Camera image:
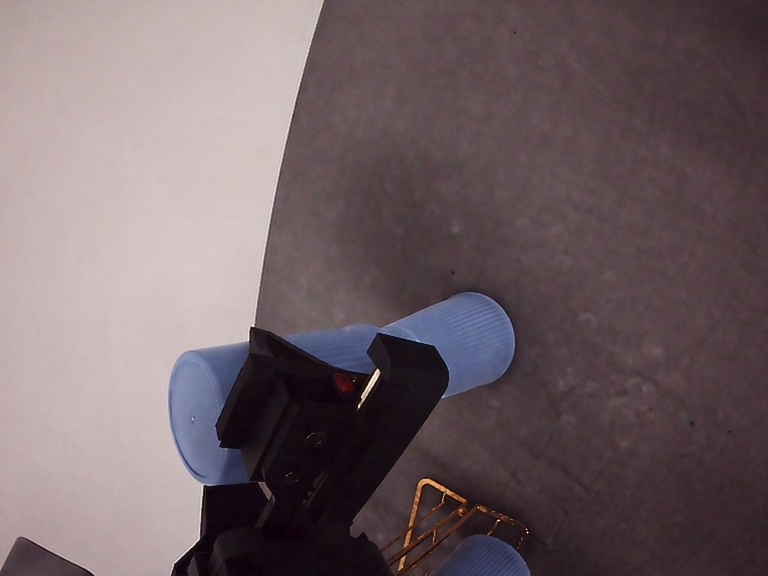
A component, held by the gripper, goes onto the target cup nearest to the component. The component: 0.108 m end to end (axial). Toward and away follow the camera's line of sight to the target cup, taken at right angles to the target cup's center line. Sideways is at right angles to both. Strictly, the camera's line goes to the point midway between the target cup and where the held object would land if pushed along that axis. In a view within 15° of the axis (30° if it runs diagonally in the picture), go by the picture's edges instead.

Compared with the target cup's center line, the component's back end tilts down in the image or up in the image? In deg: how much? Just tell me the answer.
up, 7 degrees

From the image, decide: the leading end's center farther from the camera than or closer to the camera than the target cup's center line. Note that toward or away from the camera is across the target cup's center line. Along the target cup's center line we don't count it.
closer

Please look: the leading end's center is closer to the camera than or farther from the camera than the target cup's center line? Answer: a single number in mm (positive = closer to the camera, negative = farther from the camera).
2

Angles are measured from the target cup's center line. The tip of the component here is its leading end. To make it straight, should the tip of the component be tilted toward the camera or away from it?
The tip should be tilted 7° toward the camera.

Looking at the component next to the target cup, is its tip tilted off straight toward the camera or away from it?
Its tip is tilted off away from the camera.

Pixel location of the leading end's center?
(361, 394)

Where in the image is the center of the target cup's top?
(394, 367)

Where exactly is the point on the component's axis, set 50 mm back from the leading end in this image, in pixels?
(296, 405)

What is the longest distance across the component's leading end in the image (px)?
140 px

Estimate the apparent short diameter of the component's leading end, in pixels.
107 px

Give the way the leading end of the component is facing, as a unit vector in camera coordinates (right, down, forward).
[0.60, 0.09, 0.79]

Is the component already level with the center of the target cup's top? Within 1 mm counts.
no

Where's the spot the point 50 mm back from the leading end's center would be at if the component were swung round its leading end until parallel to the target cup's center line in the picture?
(293, 419)

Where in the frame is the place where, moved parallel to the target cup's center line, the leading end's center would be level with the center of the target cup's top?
(401, 378)
